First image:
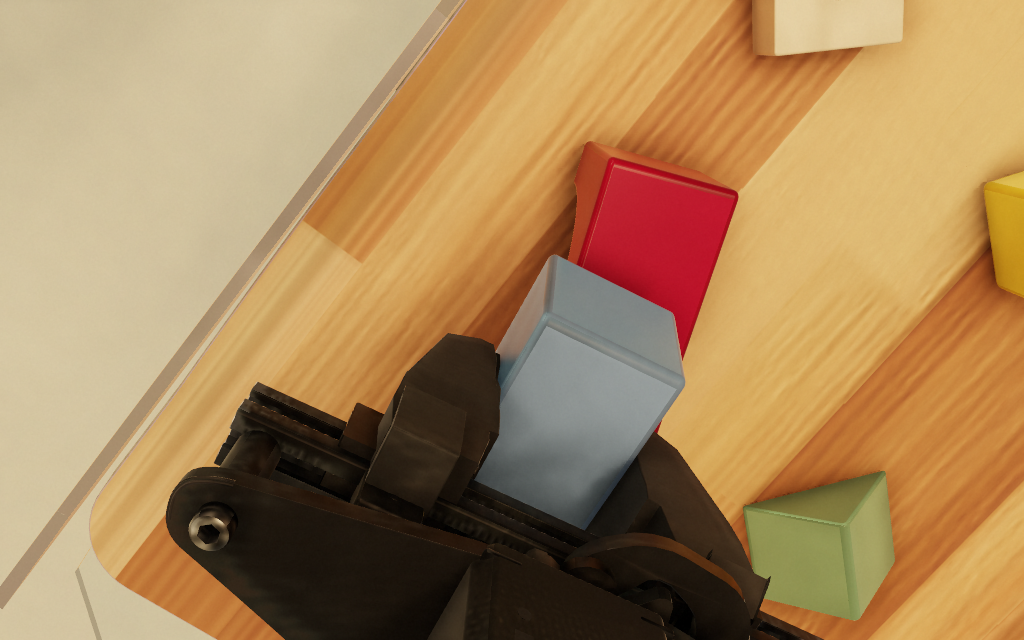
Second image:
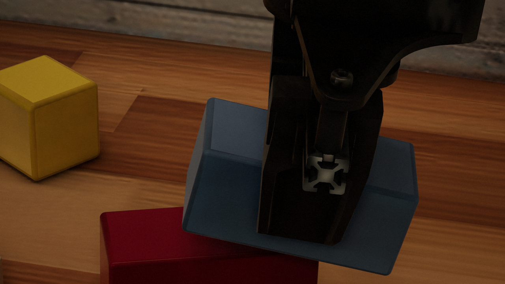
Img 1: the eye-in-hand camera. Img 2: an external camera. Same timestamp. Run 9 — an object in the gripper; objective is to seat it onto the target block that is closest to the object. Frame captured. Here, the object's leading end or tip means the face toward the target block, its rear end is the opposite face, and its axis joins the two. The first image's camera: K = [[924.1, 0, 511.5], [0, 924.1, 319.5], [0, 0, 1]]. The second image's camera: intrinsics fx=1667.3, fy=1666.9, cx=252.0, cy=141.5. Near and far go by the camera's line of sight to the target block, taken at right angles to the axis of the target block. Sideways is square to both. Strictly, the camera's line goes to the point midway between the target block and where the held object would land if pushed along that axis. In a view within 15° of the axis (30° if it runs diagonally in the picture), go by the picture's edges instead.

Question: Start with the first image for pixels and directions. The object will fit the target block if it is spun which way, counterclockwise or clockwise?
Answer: counterclockwise
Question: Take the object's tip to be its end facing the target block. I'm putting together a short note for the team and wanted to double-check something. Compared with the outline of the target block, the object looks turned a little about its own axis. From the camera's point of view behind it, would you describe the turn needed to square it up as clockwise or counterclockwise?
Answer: Counterclockwise
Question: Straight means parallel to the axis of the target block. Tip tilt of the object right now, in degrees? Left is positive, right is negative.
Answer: -14°
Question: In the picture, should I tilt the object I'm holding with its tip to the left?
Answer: Yes
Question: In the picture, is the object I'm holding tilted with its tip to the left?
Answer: No
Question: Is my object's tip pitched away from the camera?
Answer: No.
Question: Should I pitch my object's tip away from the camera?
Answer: Yes.
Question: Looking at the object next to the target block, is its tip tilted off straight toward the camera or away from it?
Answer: Its tip is tilted off toward the camera.
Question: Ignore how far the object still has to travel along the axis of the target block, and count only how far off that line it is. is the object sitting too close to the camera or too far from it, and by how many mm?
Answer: too far from the camera, 3.2 mm
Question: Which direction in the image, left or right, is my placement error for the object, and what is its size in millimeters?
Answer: Left, 24.9 mm
